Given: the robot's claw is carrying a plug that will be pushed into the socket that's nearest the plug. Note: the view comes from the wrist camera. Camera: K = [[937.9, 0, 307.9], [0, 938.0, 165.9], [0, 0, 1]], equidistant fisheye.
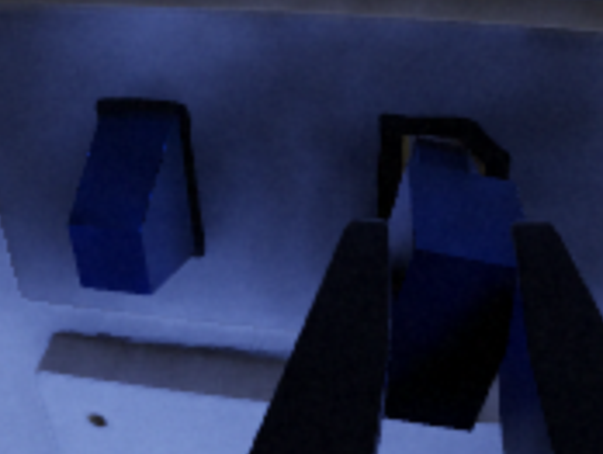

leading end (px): [430, 203]
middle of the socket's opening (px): [438, 202]
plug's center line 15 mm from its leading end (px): [438, 276]
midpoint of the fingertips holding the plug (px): [433, 243]
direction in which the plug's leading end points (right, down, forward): [0.05, -0.49, 0.87]
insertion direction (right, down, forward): [0.17, -0.56, 0.81]
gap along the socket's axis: 0.0027 m

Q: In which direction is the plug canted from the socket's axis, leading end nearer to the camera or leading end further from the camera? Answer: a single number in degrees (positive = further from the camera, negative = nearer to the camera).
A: 5

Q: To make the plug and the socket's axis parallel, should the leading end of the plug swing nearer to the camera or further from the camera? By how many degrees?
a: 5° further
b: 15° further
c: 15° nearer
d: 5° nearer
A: d

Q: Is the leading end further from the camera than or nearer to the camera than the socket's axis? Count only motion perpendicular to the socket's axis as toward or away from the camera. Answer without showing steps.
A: nearer

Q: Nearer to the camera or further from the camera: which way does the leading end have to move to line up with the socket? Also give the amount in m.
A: 0.0016 m further

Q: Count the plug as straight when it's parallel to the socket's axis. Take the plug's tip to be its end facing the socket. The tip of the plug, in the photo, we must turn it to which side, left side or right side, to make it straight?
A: right

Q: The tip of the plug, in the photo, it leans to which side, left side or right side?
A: left
